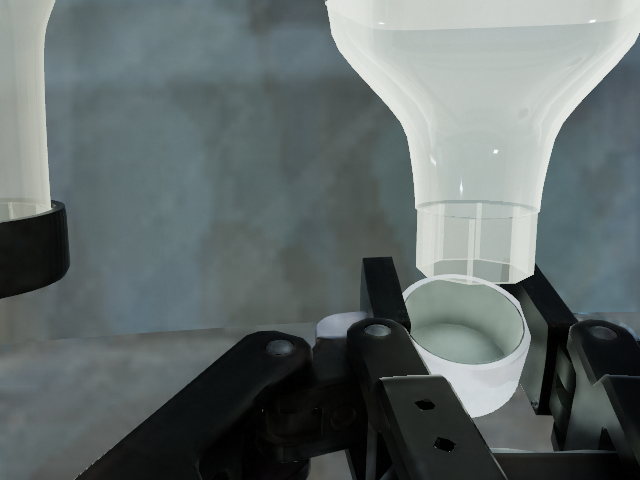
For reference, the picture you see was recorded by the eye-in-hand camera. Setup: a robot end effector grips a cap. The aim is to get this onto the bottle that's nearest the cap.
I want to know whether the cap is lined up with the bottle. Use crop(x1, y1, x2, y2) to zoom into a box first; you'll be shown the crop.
crop(340, 190, 600, 450)
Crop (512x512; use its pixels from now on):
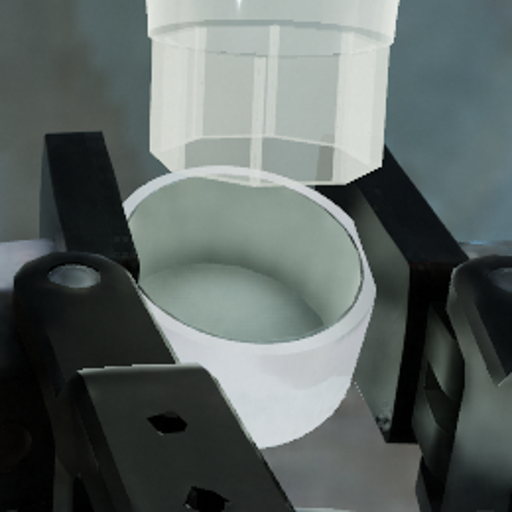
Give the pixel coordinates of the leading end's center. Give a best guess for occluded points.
[241, 252]
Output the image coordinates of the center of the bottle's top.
[262, 158]
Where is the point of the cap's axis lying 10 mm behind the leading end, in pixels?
[229, 313]
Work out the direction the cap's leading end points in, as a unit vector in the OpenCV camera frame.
[0.01, -0.79, -0.62]
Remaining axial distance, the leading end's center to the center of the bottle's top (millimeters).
11 mm
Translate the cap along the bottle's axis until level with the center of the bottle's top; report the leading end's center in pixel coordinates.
[245, 156]
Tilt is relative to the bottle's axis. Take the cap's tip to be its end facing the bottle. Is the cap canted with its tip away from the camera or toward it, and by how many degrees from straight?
Tip toward the camera, 26°
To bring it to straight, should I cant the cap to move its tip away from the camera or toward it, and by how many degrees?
Tip away from the camera, 26°
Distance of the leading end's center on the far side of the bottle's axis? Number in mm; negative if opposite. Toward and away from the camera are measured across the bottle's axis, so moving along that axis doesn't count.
1
